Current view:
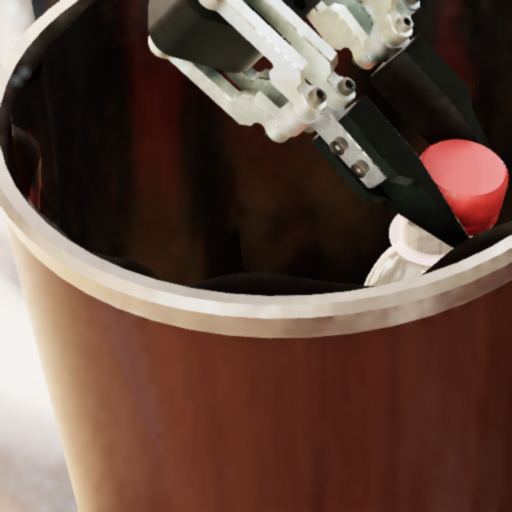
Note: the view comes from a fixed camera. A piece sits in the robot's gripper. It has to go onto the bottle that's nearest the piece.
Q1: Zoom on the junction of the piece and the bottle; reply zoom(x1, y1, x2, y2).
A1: zoom(292, 130, 512, 350)
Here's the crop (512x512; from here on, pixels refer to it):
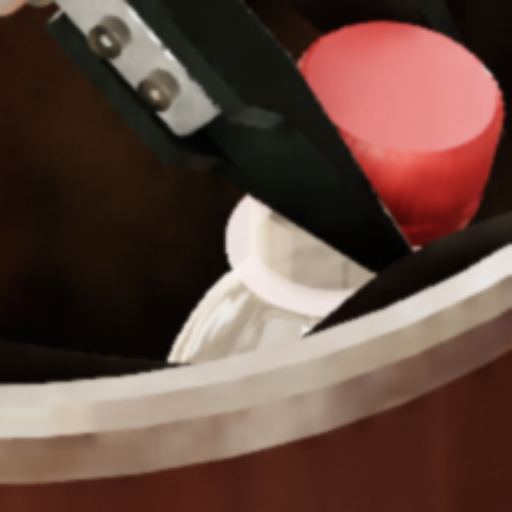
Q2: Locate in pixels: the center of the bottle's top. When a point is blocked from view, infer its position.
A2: (334, 236)
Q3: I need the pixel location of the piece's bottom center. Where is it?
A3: (377, 174)
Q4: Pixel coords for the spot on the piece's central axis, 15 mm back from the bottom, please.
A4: (397, 98)
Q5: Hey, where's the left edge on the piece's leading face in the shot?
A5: (273, 159)
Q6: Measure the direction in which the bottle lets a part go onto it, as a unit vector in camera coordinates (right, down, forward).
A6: [0.07, 0.73, 0.68]
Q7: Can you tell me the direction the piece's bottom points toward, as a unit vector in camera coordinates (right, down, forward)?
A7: [-0.09, 0.69, 0.72]
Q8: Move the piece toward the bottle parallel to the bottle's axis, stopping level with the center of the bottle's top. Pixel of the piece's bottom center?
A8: (374, 263)
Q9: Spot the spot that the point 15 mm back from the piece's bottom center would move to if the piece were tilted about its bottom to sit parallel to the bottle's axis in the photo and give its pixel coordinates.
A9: (380, 95)
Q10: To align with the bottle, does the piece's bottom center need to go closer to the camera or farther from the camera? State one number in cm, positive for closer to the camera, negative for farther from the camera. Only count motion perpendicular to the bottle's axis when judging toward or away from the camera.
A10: -0.58
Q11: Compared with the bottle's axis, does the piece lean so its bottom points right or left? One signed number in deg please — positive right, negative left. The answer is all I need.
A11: -9.3
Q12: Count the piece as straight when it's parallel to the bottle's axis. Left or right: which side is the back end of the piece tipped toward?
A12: Right
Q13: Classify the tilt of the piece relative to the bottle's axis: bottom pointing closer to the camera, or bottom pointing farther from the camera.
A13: farther
